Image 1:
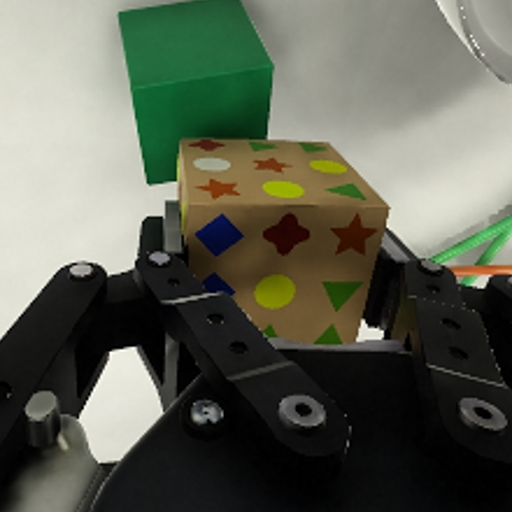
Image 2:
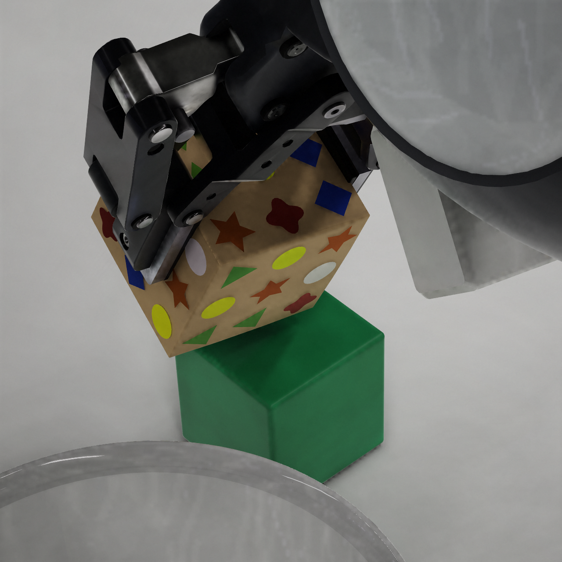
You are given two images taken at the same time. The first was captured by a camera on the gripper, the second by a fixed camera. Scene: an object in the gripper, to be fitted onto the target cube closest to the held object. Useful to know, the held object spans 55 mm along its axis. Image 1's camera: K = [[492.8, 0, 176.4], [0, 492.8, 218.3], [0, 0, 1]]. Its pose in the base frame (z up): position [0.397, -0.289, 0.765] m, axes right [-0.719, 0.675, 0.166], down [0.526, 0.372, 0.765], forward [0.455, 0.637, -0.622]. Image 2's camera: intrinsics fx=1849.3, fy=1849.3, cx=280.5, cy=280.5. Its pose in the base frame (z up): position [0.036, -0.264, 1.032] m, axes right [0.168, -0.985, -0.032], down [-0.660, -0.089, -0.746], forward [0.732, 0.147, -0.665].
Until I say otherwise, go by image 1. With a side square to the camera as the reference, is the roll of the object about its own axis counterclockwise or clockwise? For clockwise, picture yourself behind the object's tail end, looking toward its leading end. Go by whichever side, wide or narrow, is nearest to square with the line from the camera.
clockwise

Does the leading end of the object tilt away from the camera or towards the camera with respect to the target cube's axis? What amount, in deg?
away, 25 degrees

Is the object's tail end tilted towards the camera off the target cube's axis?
yes

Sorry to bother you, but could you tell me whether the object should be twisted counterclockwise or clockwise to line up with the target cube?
Counterclockwise

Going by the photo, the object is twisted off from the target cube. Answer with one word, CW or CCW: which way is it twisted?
CW

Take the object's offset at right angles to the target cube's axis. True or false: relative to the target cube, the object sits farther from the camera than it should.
True

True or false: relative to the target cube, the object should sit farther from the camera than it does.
False
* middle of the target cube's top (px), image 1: x=205, y=132
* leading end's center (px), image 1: x=247, y=205
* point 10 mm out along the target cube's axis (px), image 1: x=211, y=150
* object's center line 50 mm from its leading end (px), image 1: x=272, y=281
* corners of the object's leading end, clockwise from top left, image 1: x=179, y=135, x=329, y=140, x=305, y=266, x=174, y=263
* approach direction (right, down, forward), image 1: [-0.17, -0.77, 0.62]
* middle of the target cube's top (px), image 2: x=277, y=330
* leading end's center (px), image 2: x=201, y=266
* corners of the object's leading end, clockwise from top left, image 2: x=89, y=220, x=232, y=179, x=311, y=311, x=168, y=360
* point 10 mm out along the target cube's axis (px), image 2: x=276, y=307
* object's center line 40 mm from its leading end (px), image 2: x=239, y=194
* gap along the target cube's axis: 19.7 mm
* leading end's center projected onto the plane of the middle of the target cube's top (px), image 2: x=205, y=312
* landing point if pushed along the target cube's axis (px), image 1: x=234, y=169

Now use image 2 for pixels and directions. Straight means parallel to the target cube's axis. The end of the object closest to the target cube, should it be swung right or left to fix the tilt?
It should be swung right.

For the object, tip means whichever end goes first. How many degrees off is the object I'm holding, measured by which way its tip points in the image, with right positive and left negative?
-19°

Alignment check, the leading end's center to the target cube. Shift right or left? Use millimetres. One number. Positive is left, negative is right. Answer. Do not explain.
-22.8
